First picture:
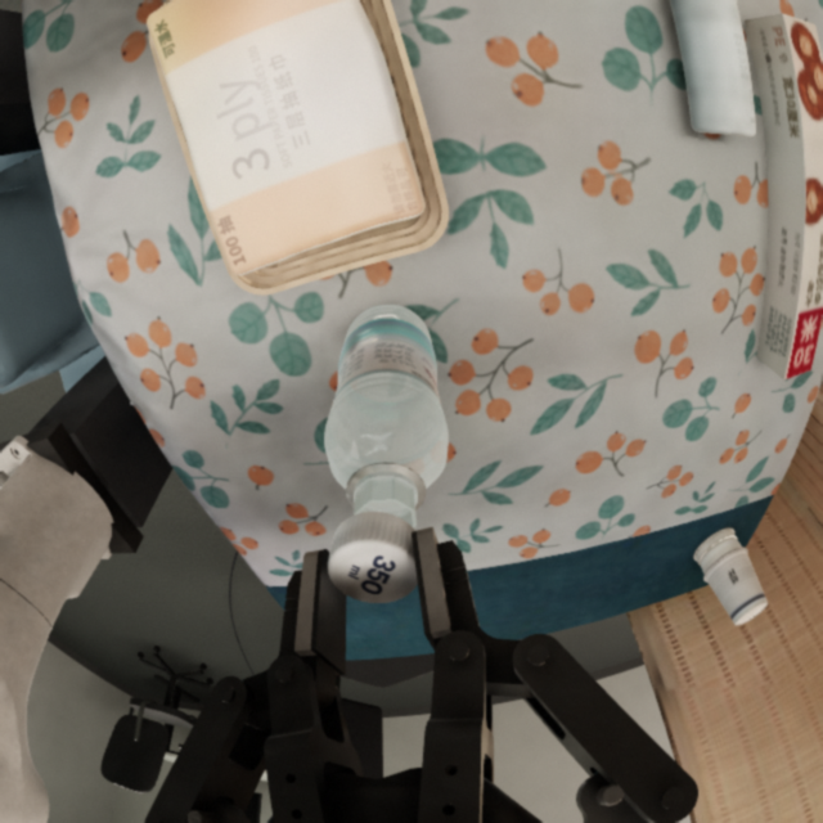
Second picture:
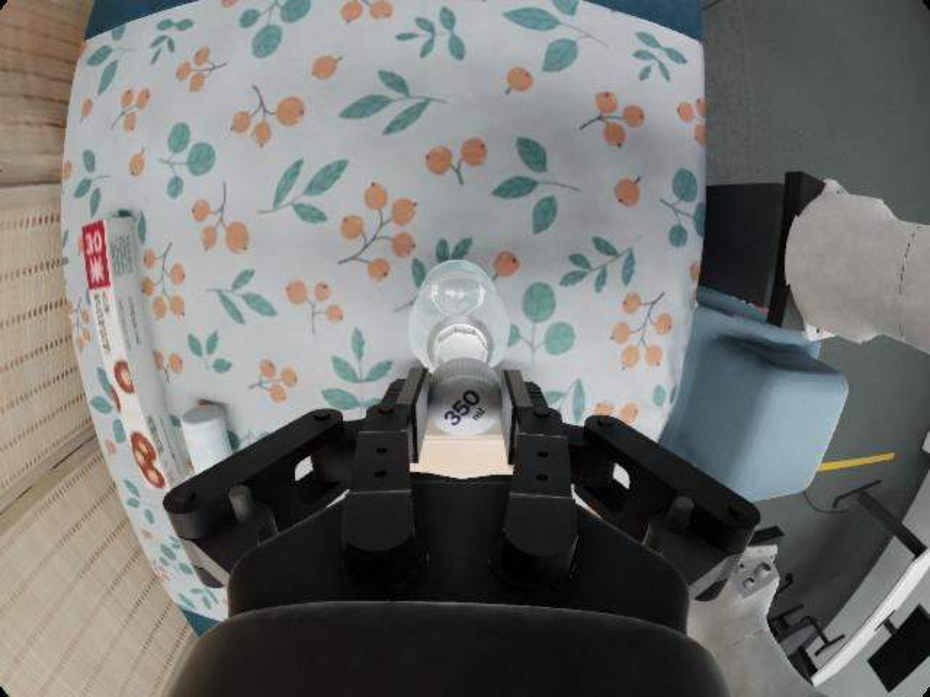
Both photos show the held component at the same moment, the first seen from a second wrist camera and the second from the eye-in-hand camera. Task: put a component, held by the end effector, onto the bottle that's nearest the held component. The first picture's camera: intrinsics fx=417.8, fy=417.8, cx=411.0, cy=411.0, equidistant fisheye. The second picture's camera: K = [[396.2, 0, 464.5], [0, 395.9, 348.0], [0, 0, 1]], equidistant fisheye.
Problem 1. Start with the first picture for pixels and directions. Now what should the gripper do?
Swing the component's tail end 4 deg right and 10 deg away from the camera, pivoting on its leading end. Move the component 3.0 mm right and 6.5 mm away from the camera. Then guide it straight on.
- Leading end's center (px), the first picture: [376, 545]
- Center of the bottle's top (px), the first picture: [385, 520]
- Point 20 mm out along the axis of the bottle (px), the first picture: [385, 563]
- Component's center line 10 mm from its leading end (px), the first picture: [374, 565]
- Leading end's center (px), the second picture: [464, 387]
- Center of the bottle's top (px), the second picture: [461, 357]
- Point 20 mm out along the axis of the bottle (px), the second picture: [462, 374]
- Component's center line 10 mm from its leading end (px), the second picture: [464, 402]
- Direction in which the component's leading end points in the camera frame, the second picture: [-0.04, -0.48, 0.88]
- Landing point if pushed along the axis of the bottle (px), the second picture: [462, 372]
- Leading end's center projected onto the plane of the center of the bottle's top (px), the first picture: [377, 508]

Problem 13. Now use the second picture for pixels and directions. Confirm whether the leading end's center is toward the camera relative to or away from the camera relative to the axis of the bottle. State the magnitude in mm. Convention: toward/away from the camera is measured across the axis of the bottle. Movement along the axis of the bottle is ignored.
7.2 mm away
